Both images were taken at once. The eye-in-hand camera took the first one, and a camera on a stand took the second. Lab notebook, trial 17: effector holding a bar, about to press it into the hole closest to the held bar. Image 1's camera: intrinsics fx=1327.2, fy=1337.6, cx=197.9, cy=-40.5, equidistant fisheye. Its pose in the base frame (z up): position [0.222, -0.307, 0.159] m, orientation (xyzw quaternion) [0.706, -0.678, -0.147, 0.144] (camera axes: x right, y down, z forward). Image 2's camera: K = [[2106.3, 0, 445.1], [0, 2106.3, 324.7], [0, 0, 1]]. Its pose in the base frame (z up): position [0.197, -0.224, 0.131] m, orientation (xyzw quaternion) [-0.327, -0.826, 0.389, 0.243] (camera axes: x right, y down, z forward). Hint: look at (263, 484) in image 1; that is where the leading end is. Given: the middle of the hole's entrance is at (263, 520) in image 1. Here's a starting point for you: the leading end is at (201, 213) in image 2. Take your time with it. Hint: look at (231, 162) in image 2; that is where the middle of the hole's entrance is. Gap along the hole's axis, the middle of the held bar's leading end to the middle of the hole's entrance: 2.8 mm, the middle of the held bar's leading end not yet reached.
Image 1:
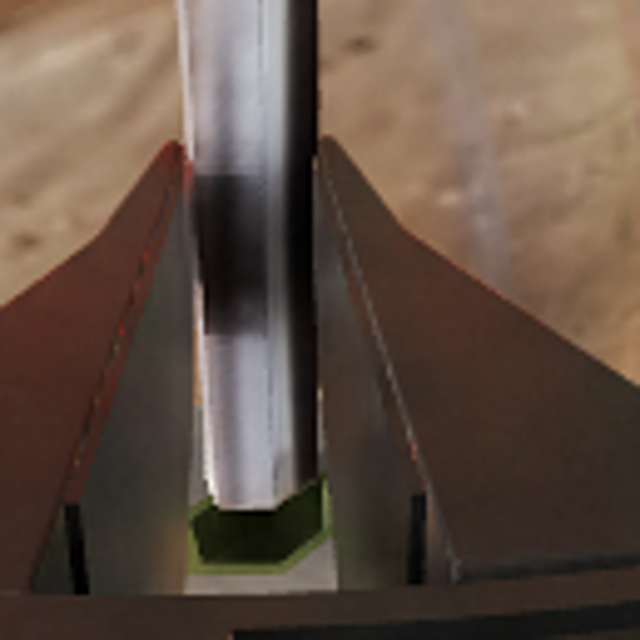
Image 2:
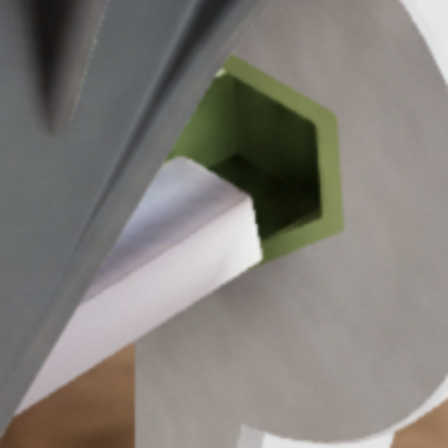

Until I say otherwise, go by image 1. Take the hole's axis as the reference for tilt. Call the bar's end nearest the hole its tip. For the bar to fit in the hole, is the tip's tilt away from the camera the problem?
No
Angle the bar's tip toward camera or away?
away
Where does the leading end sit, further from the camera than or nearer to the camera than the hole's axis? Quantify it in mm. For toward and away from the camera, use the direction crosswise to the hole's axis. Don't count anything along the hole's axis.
3.4 mm further
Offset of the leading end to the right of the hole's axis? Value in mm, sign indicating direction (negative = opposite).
+0.1
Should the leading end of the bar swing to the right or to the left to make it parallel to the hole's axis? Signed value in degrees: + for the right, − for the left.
0
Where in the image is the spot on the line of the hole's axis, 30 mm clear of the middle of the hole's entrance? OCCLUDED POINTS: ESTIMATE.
(257, 334)
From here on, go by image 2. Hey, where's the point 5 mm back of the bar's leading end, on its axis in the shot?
(155, 240)
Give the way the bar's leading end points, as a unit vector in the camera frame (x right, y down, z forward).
[0.60, -0.44, 0.67]
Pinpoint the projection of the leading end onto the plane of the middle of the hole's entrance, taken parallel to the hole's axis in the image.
(226, 200)
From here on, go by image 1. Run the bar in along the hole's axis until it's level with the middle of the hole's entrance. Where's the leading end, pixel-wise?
(263, 500)
